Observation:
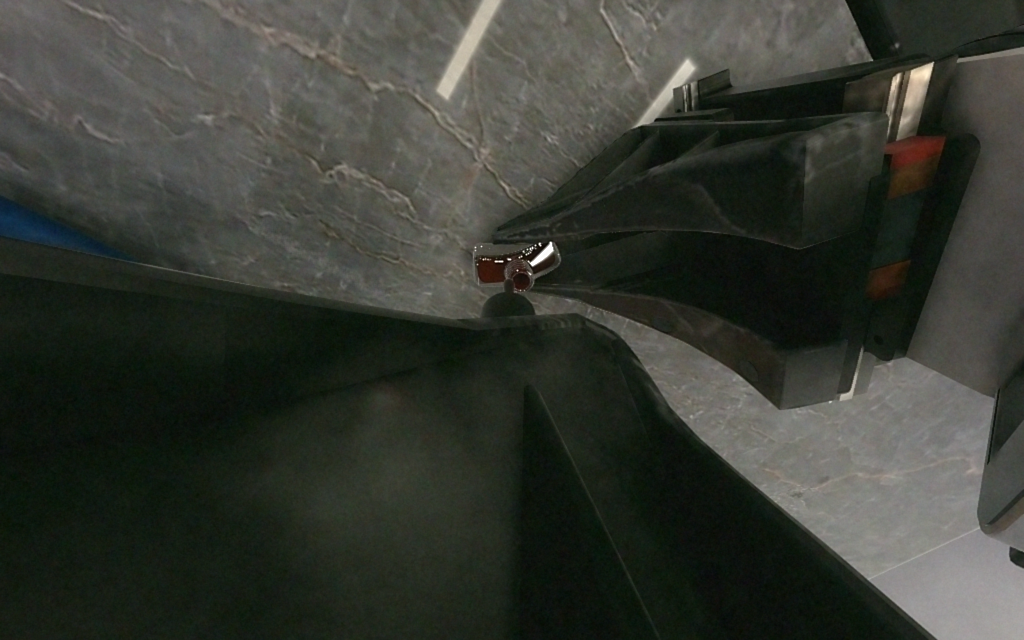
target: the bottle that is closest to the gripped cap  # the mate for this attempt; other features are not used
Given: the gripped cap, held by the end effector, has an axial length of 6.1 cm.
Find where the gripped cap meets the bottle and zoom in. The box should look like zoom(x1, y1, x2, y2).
zoom(410, 180, 570, 340)
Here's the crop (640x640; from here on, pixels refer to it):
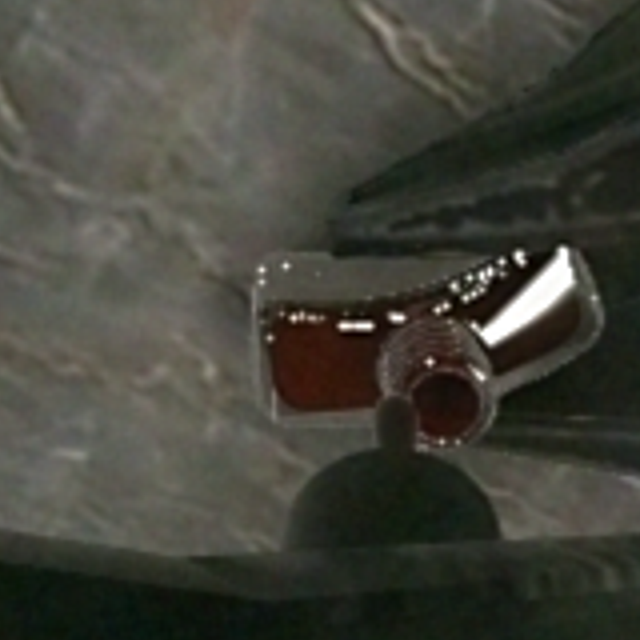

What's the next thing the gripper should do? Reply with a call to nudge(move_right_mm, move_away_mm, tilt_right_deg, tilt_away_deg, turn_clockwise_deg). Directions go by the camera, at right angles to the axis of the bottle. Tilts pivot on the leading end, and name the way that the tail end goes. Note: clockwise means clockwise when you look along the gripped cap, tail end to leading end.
nudge(4.5, 10.6, 5, 2, 0)

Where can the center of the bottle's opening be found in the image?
[444, 405]

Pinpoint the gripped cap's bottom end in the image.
[395, 411]

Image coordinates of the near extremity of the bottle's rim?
[436, 373]

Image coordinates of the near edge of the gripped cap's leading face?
[390, 390]

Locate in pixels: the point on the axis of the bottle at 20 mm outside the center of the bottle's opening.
[469, 488]

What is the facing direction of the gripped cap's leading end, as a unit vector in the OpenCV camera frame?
[0.01, -0.48, 0.88]

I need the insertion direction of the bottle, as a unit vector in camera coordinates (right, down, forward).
[-0.09, -0.48, 0.87]

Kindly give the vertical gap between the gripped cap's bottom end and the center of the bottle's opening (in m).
0.0234 m

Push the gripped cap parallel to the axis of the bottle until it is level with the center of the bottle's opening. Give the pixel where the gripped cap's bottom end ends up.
[376, 323]
